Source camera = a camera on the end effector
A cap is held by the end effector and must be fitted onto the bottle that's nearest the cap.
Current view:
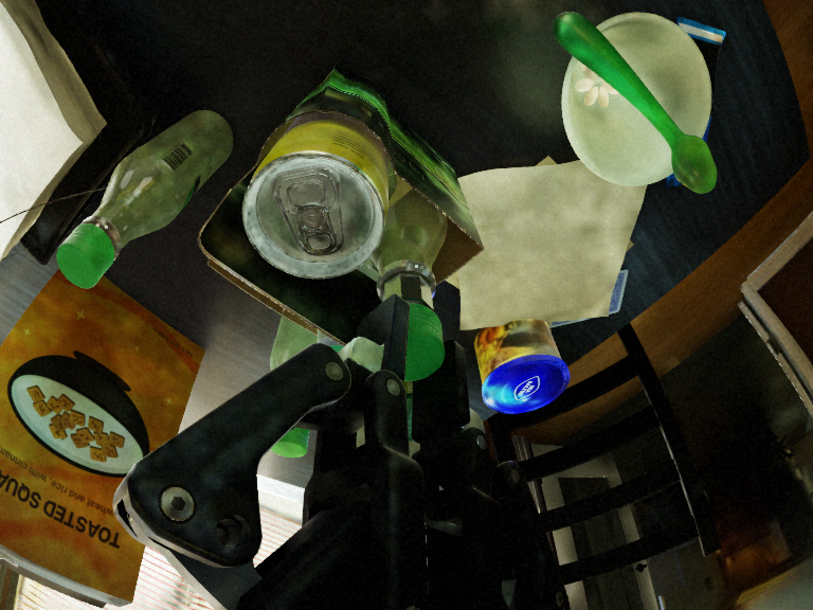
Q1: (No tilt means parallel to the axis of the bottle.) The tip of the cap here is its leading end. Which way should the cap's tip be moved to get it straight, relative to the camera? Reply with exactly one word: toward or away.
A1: toward

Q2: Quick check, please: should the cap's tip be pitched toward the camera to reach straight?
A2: Yes

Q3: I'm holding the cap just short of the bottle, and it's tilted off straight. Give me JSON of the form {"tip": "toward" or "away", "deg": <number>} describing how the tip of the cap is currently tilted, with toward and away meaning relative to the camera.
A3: {"tip": "away", "deg": 7.8}

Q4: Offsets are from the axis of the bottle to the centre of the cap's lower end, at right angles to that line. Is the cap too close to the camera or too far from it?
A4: Too far
